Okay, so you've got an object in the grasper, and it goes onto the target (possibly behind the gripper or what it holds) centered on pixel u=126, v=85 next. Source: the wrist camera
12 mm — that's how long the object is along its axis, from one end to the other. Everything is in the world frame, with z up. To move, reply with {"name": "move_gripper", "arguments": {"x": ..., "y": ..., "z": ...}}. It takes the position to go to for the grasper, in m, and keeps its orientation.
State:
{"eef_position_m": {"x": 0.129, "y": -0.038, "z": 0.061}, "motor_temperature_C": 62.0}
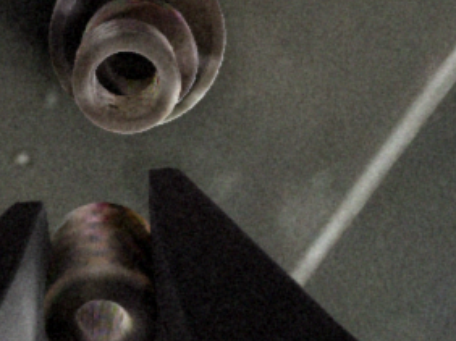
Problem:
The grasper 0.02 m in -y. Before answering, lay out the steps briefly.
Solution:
Now at {"x": 0.129, "y": -0.038, "z": 0.061}
Move by {"x": 0.000, "y": -0.020, "z": 0.000}
x: 0.129 + 0.000 = 0.129
y: -0.038 - 0.020 = -0.058
z: 0.061 + 0.000 = 0.061
=> {"name": "move_gripper", "arguments": {"x": 0.129, "y": -0.058, "z": 0.061}}
